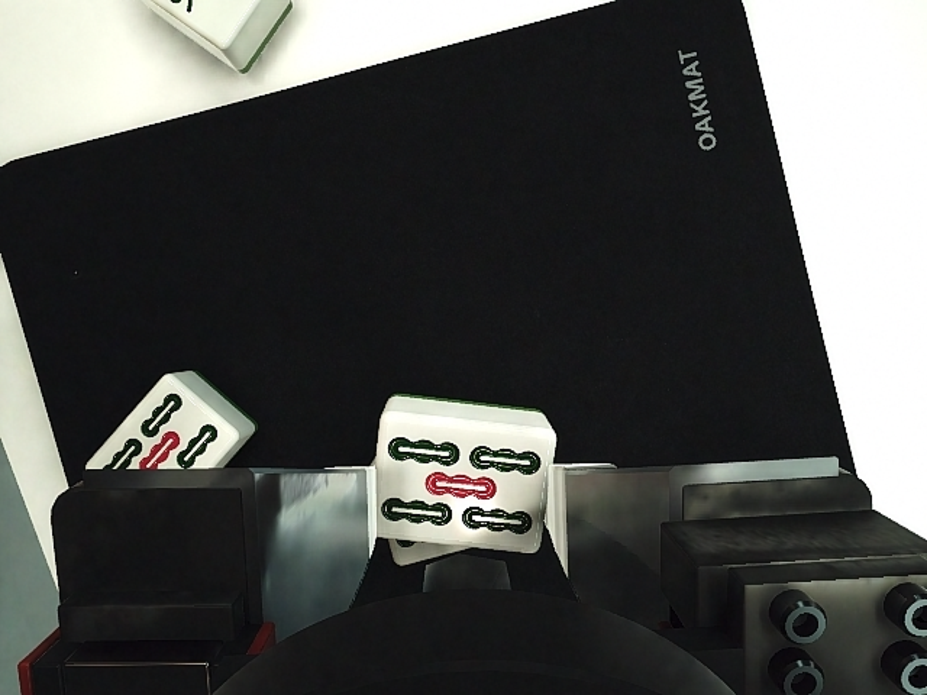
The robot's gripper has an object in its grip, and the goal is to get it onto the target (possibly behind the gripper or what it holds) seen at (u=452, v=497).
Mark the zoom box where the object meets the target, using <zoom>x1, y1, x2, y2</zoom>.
<zoom>260, 300, 620, 660</zoom>
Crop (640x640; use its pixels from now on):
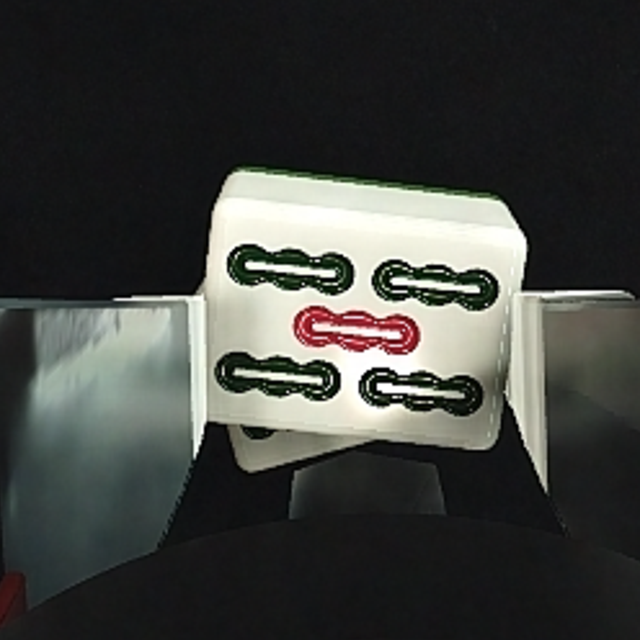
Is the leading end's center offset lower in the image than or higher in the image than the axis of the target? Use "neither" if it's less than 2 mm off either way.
higher
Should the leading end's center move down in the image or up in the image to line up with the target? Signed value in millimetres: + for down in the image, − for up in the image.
14
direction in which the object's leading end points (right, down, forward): [-0.02, -0.15, 0.99]
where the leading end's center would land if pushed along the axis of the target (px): (355, 267)
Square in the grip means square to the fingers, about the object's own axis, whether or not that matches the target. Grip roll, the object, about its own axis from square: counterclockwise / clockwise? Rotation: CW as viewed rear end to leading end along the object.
clockwise
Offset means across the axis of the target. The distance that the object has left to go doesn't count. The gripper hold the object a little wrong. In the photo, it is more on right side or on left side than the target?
Right side
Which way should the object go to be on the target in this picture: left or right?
left
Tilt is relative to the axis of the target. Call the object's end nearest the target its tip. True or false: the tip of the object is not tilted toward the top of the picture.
False
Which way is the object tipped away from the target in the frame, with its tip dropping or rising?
rising
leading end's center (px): (355, 278)
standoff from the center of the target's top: 9 mm
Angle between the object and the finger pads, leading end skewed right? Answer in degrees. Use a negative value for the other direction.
0
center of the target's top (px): (340, 351)
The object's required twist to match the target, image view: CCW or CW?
CCW
